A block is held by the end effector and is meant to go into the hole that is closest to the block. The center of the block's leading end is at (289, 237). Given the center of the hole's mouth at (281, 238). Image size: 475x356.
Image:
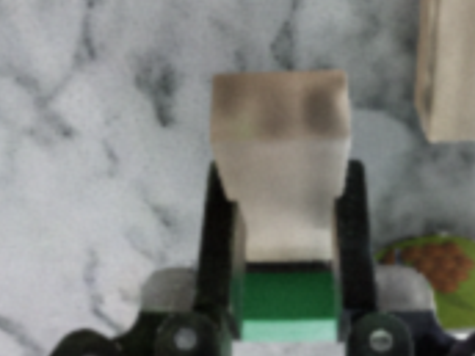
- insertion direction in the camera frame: [0.00, 0.44, 0.90]
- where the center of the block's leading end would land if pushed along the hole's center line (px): (289, 238)
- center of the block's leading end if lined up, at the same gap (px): (281, 237)

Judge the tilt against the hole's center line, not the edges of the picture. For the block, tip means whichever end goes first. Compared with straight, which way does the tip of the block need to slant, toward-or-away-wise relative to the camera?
Away from the camera

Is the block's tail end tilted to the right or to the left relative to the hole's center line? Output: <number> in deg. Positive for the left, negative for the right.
0

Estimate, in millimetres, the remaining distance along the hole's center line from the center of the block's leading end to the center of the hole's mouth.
Can't tell exactly from this far: probably 0 to 10 mm. A closer look would help.
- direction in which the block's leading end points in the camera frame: [0.00, 0.48, 0.88]
